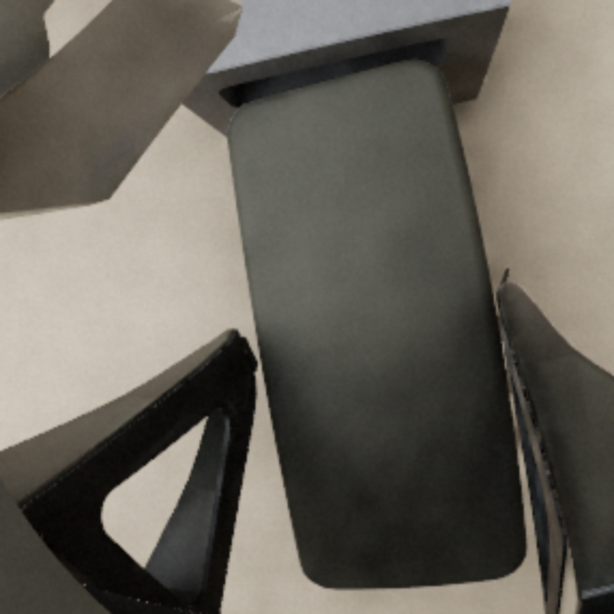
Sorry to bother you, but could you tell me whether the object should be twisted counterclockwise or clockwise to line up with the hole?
Clockwise
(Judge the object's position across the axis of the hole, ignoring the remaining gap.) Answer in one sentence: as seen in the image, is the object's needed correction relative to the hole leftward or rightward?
Its needed correction is rightward.
